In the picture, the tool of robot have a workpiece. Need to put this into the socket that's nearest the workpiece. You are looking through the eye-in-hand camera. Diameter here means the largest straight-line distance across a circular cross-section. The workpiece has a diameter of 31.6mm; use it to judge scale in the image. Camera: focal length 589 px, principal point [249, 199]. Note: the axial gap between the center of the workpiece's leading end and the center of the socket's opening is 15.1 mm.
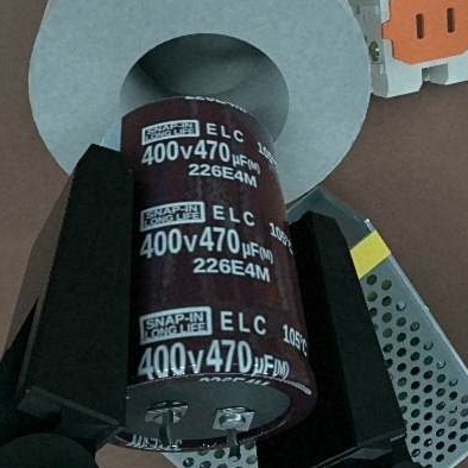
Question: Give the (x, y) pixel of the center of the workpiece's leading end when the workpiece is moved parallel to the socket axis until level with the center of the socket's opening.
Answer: [186, 110]
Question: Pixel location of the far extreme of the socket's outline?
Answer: [208, 173]
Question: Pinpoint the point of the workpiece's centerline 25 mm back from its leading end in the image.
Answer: [193, 278]
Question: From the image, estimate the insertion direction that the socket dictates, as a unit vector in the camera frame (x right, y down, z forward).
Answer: [-0.10, -0.69, 0.71]
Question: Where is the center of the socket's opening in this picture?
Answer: [205, 110]
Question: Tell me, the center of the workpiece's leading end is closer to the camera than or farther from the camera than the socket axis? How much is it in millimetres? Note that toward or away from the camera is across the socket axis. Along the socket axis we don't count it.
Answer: 0.3 mm closer
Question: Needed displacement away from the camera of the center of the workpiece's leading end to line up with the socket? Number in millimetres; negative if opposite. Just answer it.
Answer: 0.3
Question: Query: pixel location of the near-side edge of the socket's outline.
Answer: [201, 33]
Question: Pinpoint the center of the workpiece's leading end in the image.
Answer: [188, 159]
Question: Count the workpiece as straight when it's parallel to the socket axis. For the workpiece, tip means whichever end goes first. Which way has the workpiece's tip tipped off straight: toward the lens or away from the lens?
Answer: Toward the lens, by 7.1°.
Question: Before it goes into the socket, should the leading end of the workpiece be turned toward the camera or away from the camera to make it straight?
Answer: away
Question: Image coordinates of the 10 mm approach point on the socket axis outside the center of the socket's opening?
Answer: [207, 141]
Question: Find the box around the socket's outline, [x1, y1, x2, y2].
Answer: [118, 33, 289, 173]
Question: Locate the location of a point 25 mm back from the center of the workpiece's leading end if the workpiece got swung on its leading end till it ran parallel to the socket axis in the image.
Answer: [192, 266]
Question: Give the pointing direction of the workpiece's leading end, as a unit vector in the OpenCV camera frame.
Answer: [-0.10, -0.78, 0.62]
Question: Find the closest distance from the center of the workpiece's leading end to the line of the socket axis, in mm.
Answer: 3.8
